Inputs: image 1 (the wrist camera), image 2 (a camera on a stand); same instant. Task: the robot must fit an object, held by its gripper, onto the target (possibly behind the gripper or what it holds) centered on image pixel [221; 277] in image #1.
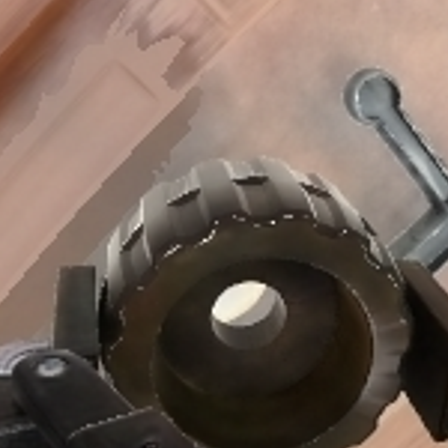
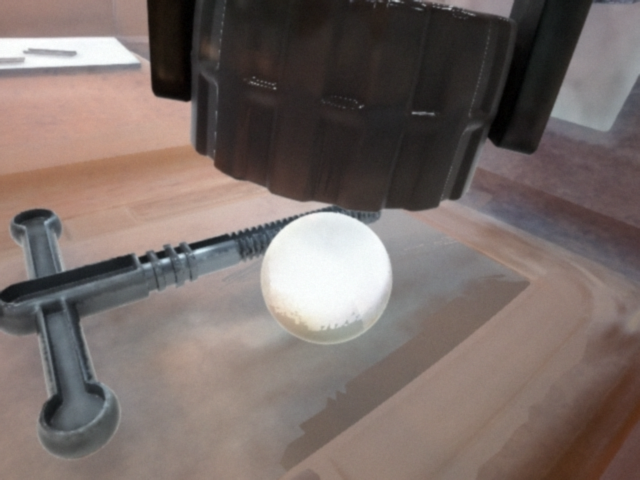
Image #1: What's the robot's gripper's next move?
Tilt the object's tail end 8° to the right and 4° toward the top of the picture, pivoting on its leading end. Shift the object 1.2 mm to the right and 3.7 mm toward the bottom of the picture. Then push it straight on.

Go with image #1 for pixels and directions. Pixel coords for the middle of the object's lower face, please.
(241, 293)

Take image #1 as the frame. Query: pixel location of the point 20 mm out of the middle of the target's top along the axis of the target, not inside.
(244, 307)

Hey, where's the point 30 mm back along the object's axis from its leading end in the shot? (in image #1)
(262, 359)

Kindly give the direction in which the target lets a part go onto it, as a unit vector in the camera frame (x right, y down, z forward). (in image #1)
[-0.17, -0.31, 0.94]

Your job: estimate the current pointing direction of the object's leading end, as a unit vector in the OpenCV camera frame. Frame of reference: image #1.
[-0.02, -0.37, 0.93]

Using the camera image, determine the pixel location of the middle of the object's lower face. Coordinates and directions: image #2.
(332, 150)

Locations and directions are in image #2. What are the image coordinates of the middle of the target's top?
(327, 222)

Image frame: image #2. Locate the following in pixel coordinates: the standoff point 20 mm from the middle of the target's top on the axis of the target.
(328, 148)

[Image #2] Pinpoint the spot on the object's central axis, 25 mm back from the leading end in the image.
(354, 28)

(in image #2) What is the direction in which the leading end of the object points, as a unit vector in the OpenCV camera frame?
[-0.16, 0.85, 0.50]

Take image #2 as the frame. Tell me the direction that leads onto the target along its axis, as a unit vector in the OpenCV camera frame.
[-0.01, 0.84, 0.54]

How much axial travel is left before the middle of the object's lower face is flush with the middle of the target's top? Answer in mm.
20.8 mm

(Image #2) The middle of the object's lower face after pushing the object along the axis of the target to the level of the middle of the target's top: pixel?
(330, 229)

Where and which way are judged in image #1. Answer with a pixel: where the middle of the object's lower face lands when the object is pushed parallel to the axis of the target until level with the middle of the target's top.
(216, 263)

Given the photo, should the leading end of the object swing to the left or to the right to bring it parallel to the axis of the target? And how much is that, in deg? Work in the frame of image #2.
Right, 9°

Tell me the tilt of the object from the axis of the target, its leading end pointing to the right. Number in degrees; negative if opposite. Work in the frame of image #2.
-9
